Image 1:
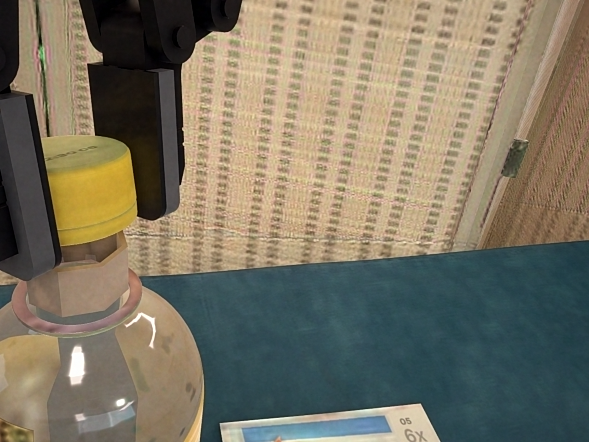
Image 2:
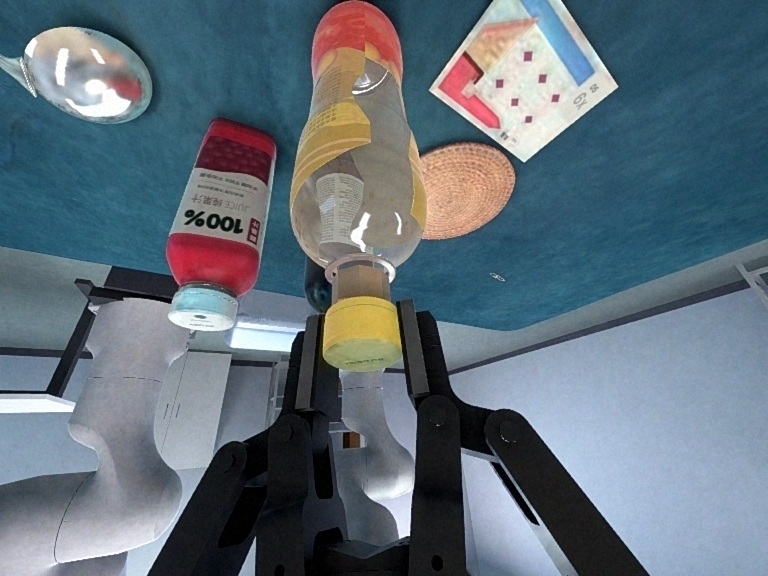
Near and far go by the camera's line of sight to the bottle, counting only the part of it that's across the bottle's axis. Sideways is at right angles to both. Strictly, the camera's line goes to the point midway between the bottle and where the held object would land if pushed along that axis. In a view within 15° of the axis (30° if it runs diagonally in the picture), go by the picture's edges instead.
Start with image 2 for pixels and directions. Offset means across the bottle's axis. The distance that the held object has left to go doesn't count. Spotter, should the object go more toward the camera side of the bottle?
No
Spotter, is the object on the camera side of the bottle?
Yes
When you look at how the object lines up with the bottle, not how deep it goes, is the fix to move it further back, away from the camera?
Yes
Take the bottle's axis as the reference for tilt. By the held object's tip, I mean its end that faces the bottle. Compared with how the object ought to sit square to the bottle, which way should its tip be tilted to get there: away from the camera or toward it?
Toward it
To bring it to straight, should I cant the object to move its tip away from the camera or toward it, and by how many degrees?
Tip toward the camera, 10°
